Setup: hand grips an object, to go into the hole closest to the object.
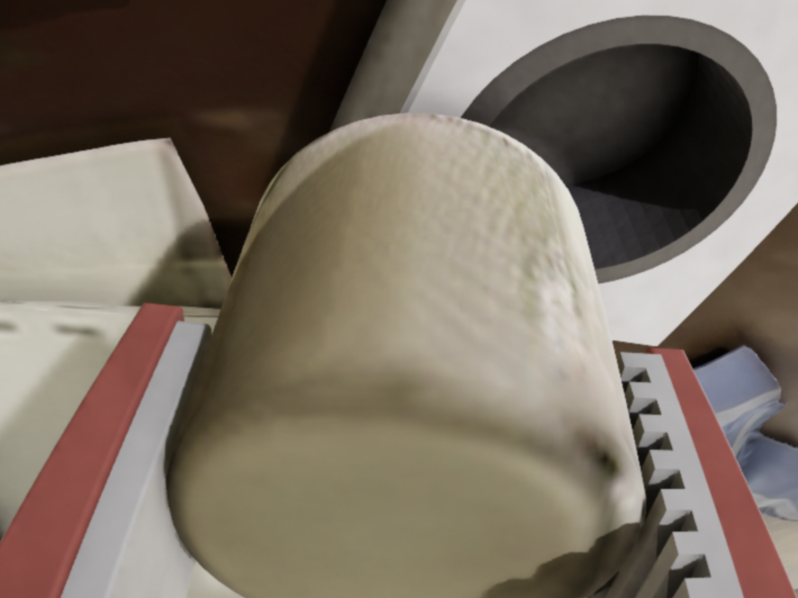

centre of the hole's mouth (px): (616,172)
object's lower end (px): (418,257)
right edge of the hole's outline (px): (752,129)
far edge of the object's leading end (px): (463,368)
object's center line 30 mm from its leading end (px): (406,474)
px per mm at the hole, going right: 7.7
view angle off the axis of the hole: 48°
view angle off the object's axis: 37°
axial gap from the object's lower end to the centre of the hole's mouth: 9.3 mm
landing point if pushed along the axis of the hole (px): (408,200)
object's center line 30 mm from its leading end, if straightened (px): (459,505)

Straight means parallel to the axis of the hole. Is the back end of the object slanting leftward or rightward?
It slants leftward.

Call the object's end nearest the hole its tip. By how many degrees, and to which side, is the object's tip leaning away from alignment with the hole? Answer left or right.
5 degrees, right

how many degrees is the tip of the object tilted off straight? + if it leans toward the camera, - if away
-14°

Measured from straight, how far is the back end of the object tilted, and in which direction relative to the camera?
14°, toward the camera
